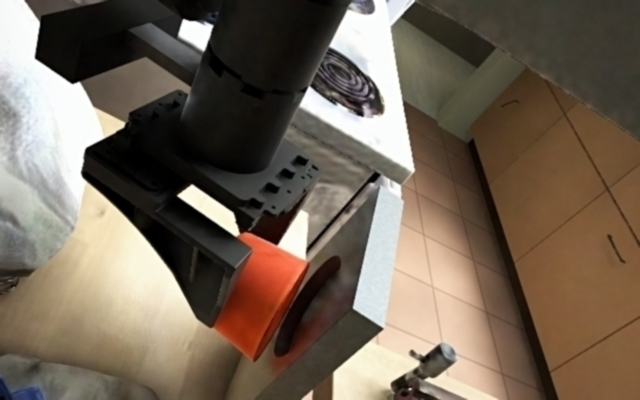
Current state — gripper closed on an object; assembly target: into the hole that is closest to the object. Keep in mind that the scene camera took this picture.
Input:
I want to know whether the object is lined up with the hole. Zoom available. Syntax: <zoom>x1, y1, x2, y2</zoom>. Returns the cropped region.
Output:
<zoom>170, 160, 410, 400</zoom>
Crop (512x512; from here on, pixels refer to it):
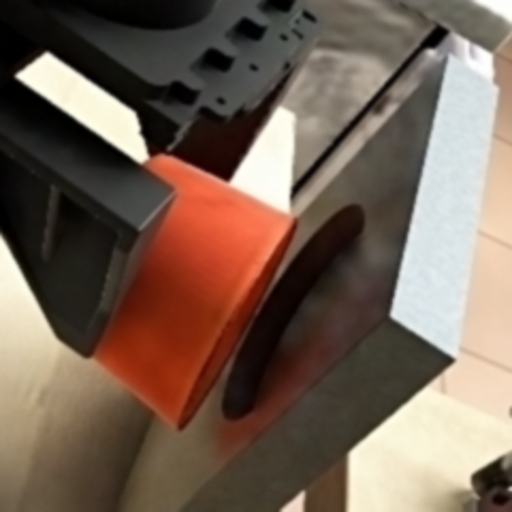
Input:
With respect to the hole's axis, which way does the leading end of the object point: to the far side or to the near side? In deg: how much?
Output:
near side, 16 degrees
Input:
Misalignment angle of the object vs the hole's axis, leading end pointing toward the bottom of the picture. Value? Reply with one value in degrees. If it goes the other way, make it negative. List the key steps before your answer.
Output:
Leading end at (240, 323)
30 mm back along its center line: (156, 276)
If it were straight, that would be at (158, 271)
The difference has a component of 5.2 px toward the bottom of the picture
At about 3.34 px/mm, that's 5.2 / 3.34 = 1.6 mm
Its back end leans asin(1.6 / 30) = 3° that way, so its leading end points toward the top of the picture
Answer: -3
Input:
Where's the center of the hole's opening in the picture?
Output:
(292, 309)
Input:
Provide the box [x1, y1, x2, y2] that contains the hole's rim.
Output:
[222, 203, 364, 421]
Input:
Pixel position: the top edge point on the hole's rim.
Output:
(357, 202)
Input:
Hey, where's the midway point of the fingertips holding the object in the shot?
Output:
(130, 281)
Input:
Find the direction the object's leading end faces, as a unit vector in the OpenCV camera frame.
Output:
[0.88, 0.47, -0.10]
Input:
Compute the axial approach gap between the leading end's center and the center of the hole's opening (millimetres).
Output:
11.4 mm
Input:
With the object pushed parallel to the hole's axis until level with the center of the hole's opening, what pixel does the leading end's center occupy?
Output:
(271, 343)
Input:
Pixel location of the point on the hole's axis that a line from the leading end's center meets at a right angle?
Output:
(261, 289)
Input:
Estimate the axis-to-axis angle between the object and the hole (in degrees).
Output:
16 degrees
